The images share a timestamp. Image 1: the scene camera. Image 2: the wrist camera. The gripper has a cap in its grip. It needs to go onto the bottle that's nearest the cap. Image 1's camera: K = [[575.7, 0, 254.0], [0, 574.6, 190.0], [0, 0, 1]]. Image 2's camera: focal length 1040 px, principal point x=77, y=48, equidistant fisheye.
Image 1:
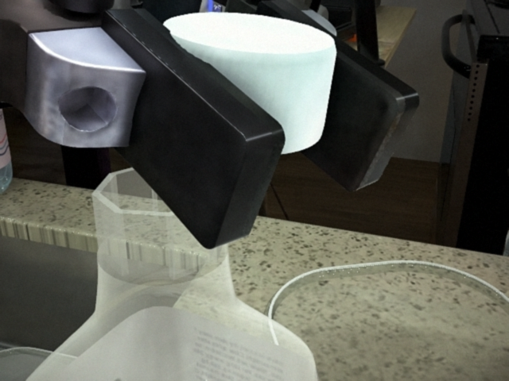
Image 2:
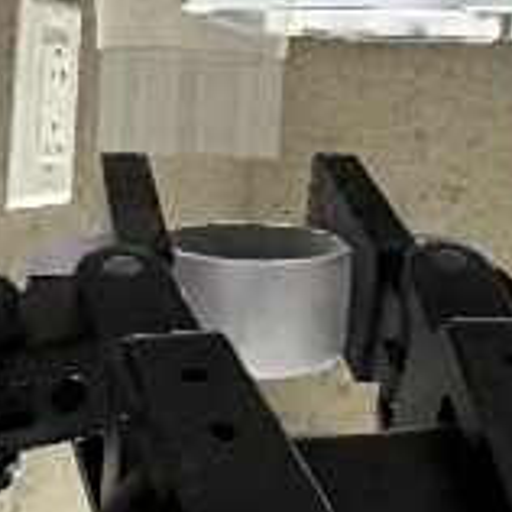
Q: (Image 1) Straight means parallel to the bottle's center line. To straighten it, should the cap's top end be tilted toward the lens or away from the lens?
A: Away from the lens, 3 degrees.
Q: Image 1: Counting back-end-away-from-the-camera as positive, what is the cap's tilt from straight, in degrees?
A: -3 degrees
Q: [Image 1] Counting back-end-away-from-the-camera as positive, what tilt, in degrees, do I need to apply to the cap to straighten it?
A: 3 degrees
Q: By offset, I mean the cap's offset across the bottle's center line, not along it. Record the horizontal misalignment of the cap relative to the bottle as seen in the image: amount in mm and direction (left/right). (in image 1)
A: 15.5 mm right
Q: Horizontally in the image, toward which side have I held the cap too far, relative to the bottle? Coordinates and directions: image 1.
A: The right.
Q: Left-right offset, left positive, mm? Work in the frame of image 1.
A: -15.5 mm
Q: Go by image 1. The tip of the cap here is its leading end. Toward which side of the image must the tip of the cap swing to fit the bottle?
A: Right
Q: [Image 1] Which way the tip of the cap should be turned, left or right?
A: It should be turned to the right.
